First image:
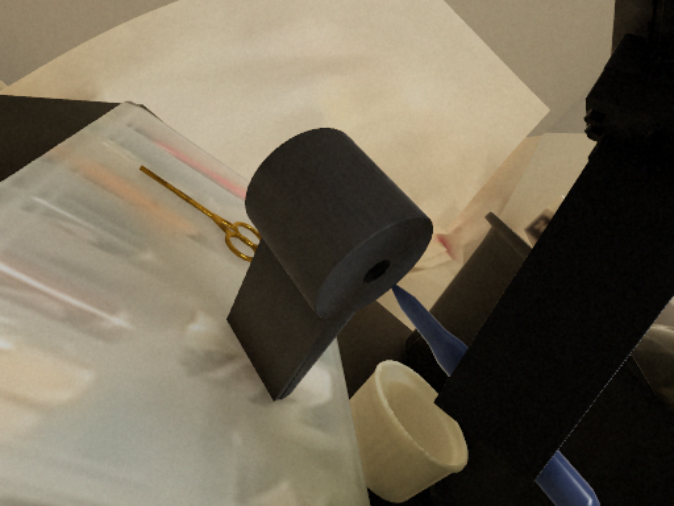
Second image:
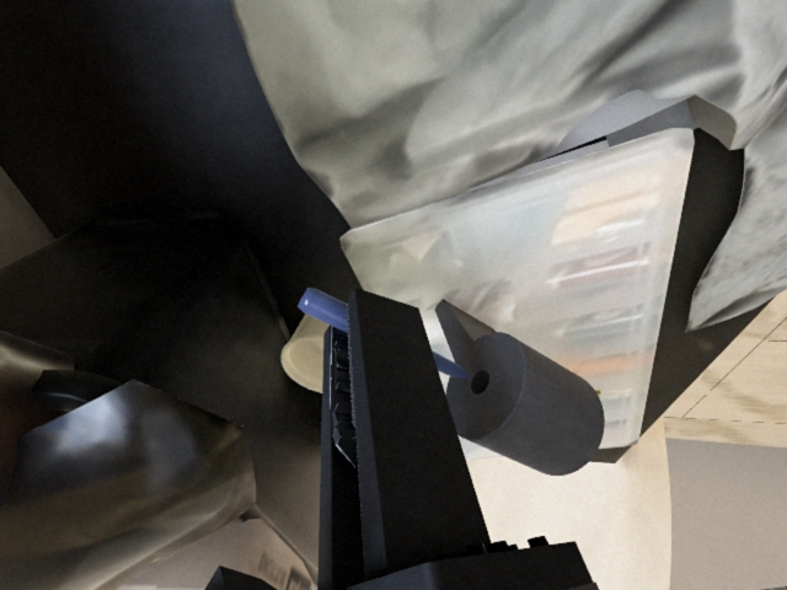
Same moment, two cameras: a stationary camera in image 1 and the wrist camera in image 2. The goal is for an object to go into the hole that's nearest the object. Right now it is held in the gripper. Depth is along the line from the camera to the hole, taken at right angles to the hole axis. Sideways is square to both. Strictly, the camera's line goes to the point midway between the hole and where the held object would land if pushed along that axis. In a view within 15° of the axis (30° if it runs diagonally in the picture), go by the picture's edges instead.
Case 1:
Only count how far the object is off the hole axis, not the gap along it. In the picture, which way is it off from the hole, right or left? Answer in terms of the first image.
right

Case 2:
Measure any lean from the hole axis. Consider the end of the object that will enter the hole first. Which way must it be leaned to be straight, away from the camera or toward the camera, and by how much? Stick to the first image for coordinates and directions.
Away from the camera, 1.6°

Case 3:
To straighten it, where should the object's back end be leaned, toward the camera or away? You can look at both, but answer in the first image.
It should be leaned toward the camera.
